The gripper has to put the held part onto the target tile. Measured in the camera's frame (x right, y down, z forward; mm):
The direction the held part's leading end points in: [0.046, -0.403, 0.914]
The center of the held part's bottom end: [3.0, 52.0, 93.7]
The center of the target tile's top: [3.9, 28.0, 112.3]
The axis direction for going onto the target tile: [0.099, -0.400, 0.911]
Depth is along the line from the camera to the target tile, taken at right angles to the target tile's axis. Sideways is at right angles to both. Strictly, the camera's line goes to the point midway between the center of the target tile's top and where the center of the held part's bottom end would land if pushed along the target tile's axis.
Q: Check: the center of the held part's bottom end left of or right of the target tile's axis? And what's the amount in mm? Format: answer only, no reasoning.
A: 3 mm right
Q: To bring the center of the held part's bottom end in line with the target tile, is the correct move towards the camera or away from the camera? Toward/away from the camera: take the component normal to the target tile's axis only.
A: Towards
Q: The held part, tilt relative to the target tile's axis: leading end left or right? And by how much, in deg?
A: 3° left
